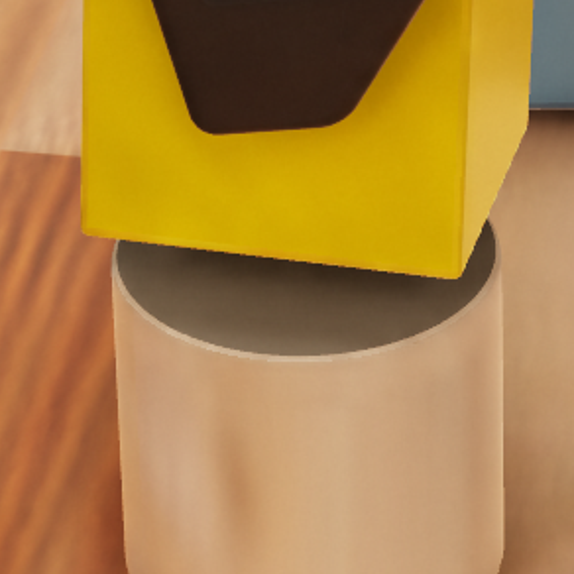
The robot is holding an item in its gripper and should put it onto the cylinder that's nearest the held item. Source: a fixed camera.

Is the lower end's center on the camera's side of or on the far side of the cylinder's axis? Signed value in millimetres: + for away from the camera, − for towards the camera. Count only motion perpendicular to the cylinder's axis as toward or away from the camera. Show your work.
Lower end at [308, 182], cylinder at [306, 249]
Gap along the axis ≈ 6.5 mm
Pushed straight on, it lands at [310, 252]
Its miss has a component of 3.4 px towards the camera
Scale that way ≈ 6.96 px/mm
Offset = 3.4 / 6.96 = 0.5 mm
Answer: -0.5
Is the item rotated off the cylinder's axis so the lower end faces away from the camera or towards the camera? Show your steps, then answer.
If it were straight, the item would be seen about 58° from end-on
It's seen about 64° from end-on
Its tail end leans 64 - 58 = 6° away from the camera, so its lower end points towards the camera
Answer: towards
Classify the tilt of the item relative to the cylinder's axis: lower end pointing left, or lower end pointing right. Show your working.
Lower end at [308, 182]
10 mm back along its center line: [312, 65]
If it were straight, that would be at [305, 72]
The difference has a component of 6.6 px right
At about 13.08 px/mm, that's 6.6 / 13.08 = 0.5 mm
Its tail end leans asin(0.5 / 10) = 3° that way, so its lower end points left
Answer: left
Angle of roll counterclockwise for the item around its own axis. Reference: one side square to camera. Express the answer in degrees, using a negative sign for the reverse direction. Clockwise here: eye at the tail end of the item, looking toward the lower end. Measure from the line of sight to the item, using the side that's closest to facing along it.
-12
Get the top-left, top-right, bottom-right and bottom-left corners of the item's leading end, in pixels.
[166, 84], [528, 127], [459, 285], [78, 239]
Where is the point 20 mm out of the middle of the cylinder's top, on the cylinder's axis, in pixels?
[300, 29]
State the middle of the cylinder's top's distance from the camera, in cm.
49.1 cm
